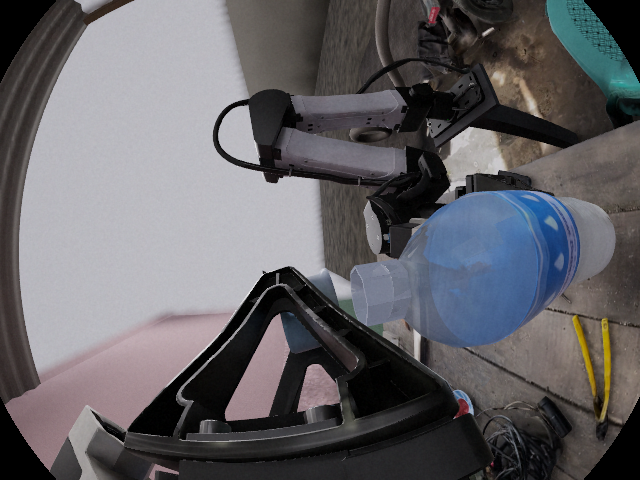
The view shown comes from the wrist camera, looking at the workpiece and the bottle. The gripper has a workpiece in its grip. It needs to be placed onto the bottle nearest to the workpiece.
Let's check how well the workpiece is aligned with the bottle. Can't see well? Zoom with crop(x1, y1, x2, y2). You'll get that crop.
crop(260, 230, 410, 380)
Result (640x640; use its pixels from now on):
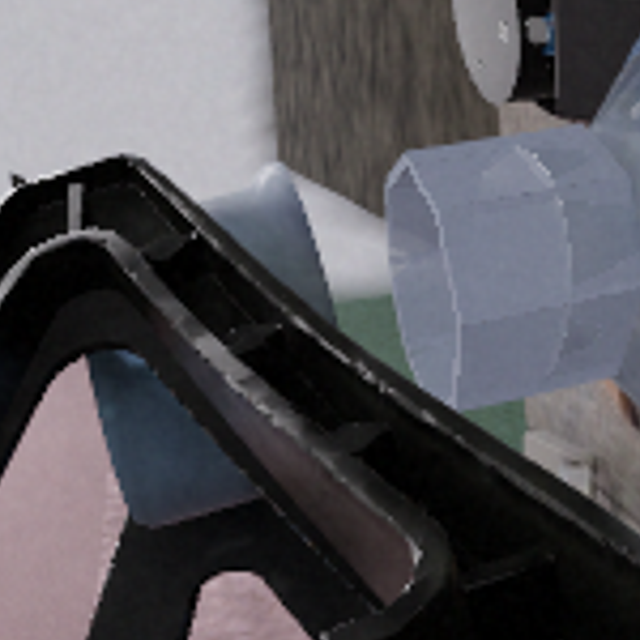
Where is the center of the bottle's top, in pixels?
x=417, y=286
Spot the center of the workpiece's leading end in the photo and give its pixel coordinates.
x=314, y=324
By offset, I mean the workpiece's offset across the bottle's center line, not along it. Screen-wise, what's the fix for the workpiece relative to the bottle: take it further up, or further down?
Take it further up on the screen.
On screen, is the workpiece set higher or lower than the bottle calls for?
lower
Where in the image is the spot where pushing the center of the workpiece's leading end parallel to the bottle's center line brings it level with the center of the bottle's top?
x=425, y=306
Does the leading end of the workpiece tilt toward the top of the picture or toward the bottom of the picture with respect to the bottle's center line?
up
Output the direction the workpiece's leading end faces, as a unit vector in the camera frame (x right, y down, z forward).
[0.97, -0.20, 0.12]
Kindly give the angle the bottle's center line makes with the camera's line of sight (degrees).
77°
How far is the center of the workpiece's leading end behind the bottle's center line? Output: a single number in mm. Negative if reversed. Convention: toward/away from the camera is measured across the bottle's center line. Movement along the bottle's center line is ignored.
-2.2
